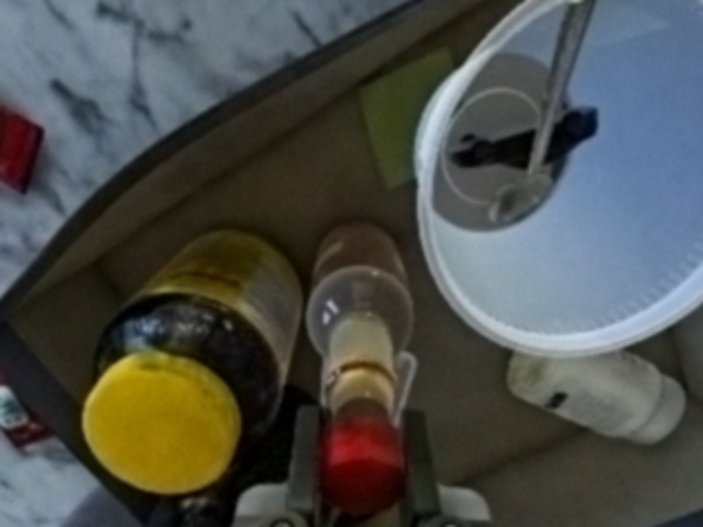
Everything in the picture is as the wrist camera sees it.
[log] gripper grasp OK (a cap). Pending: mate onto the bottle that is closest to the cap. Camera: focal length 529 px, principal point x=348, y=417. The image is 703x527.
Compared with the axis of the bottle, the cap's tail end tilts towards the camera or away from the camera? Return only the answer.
away
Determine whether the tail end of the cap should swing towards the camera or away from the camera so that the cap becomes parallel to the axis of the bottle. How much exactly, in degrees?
towards, 13°
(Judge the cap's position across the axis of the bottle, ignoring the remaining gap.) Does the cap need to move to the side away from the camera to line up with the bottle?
Yes
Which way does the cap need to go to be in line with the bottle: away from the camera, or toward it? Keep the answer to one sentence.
It needs to go away from the camera.
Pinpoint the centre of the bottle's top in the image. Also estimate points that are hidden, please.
x=361, y=421
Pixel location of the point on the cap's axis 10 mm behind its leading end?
x=362, y=474
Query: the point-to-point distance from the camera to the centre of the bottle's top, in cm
17.0 cm
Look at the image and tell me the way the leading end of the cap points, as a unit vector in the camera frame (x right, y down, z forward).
[0.01, -0.71, 0.70]
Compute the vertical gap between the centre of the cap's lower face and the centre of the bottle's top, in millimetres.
21 mm
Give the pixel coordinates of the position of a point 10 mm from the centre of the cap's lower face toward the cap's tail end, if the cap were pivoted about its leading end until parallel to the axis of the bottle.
x=362, y=468
